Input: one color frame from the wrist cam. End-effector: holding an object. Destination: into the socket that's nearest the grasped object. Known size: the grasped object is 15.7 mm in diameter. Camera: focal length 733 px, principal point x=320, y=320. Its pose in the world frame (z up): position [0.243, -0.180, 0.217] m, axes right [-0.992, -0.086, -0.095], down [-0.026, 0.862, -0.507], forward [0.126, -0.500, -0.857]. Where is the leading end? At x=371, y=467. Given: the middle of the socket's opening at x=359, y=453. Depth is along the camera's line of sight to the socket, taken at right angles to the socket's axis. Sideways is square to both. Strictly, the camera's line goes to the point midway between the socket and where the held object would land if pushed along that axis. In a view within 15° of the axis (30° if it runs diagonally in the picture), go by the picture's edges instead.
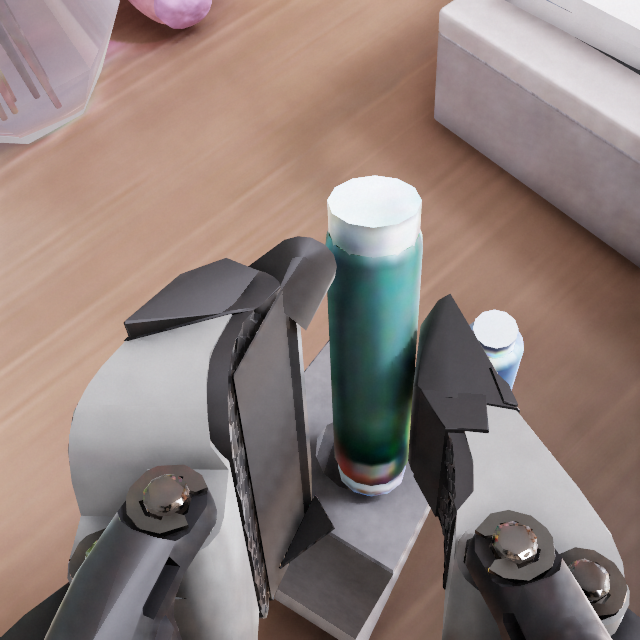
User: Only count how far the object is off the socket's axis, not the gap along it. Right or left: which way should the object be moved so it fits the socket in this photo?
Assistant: left
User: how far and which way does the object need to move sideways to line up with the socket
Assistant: 3.6 mm left
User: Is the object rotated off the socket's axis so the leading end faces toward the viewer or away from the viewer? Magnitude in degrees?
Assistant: toward, 1.0°
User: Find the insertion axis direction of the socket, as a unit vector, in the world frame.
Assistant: [0.24, 0.22, -0.95]
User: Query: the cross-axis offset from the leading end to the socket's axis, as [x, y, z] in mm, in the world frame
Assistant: [2.3, -5.1, -0.6]
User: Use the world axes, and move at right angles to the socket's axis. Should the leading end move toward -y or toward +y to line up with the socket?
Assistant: -y
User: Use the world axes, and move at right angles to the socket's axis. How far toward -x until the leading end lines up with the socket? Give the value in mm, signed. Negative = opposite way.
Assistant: -2.3
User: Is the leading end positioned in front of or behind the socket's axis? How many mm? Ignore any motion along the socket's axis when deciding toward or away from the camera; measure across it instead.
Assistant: in front, 4.3 mm
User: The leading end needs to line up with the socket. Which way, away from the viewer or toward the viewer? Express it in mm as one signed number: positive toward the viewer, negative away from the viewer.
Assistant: -4.3
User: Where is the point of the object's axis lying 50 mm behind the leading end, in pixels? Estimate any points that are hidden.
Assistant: x=373, y=287
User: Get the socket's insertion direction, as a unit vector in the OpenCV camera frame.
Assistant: [-0.17, 0.66, 0.73]
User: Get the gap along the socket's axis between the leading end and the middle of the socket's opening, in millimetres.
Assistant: 3.2 mm
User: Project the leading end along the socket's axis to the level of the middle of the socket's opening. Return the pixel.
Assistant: x=368, y=475
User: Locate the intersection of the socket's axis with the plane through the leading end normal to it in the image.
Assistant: x=362, y=445
